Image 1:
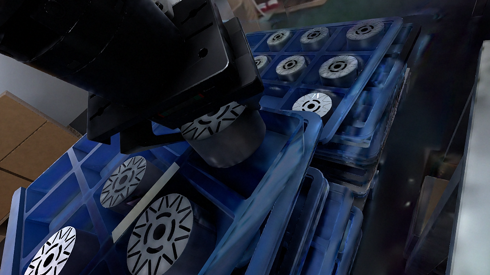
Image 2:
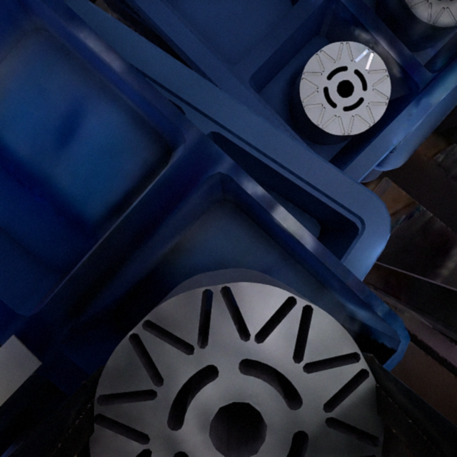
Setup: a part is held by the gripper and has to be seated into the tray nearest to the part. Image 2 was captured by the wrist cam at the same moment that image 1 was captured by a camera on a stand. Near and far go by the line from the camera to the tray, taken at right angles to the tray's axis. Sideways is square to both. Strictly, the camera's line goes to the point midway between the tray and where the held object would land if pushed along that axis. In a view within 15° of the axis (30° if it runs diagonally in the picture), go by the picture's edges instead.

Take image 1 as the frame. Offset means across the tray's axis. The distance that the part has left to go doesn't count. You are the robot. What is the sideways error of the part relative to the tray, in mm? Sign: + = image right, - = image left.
-2.2 mm
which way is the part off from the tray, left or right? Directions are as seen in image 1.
left
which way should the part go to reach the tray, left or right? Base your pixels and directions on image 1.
right
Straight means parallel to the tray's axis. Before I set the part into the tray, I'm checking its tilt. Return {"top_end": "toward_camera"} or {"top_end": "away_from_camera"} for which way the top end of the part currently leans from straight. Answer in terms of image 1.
{"top_end": "away_from_camera"}
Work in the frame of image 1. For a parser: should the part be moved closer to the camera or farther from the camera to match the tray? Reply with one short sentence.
It should be moved farther from the camera.
